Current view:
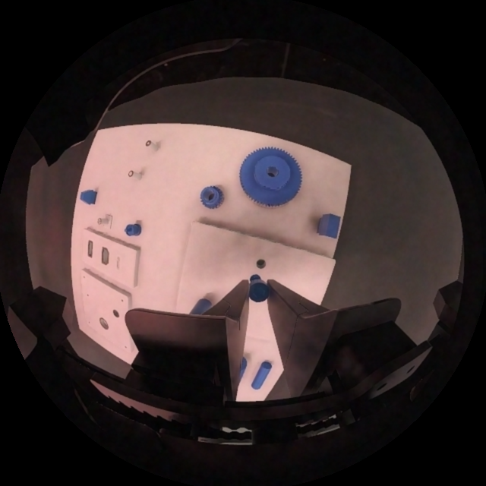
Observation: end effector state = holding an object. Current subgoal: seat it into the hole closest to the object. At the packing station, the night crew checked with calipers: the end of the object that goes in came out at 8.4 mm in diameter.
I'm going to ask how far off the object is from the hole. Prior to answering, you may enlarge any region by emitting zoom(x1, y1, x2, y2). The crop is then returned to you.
zoom(200, 220, 300, 320)
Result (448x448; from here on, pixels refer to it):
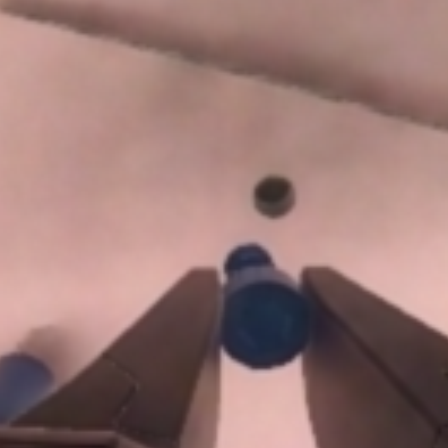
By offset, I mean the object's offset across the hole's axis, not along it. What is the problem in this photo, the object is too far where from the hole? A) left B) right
A
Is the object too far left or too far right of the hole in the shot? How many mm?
Left, 6.1 mm
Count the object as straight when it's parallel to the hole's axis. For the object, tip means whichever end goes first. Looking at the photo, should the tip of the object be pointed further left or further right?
It should be pointed further right.
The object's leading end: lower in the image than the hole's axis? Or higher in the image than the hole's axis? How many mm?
4.4 mm lower
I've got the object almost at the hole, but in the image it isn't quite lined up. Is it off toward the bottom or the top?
bottom
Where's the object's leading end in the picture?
[248, 266]
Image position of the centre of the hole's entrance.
[274, 197]
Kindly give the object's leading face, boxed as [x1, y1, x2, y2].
[223, 242, 272, 289]
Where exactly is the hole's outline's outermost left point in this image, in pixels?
[252, 197]
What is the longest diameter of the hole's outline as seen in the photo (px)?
43
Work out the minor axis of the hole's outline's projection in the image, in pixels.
41
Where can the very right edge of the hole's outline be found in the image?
[295, 197]
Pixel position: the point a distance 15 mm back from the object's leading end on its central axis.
[256, 295]
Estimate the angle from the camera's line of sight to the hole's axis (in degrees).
13
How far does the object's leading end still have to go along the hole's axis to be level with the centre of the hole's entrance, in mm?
Hard to tell when looking along the axis: roughly 27 to 44 mm. A side view would settle it.
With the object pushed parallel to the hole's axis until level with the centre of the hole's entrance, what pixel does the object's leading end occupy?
[245, 217]
